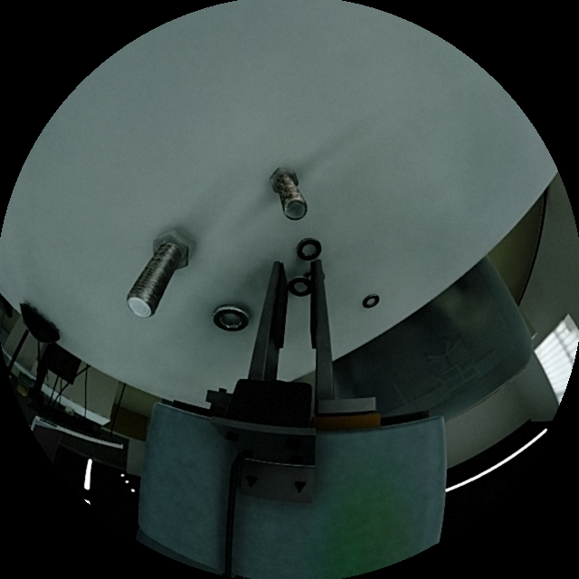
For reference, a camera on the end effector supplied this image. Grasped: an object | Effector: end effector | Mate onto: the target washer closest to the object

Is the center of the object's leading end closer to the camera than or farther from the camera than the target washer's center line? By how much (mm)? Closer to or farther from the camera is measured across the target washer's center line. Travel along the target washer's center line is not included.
Closer, 8.3 mm
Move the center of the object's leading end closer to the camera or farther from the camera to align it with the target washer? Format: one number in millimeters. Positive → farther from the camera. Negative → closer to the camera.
8.3
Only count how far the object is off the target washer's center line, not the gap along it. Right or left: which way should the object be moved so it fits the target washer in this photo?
right
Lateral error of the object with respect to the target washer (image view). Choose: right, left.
Left
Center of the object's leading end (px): [300, 285]
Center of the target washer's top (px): [314, 278]
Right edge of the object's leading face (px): [313, 284]
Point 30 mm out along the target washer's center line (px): [321, 303]
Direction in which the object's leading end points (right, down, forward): [0.09, -0.66, 0.74]
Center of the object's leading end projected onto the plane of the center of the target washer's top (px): [298, 275]
